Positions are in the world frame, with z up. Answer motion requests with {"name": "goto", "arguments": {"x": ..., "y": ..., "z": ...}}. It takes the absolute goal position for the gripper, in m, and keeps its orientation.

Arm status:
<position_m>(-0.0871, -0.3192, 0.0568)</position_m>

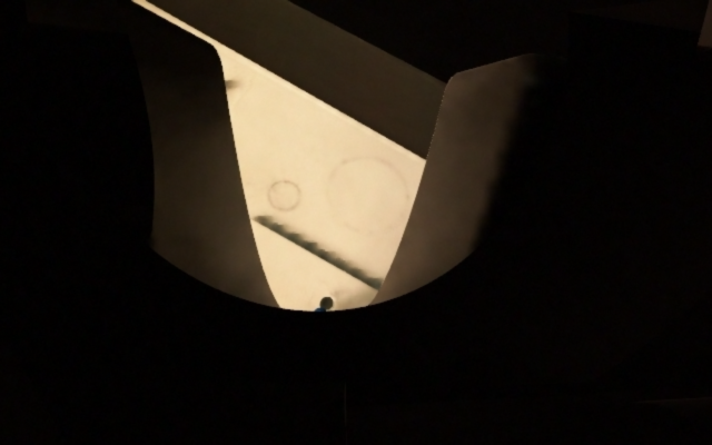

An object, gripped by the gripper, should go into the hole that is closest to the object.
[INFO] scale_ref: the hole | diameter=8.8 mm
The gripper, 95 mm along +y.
{"name": "goto", "arguments": {"x": -0.0871, "y": -0.2242, "z": 0.0568}}
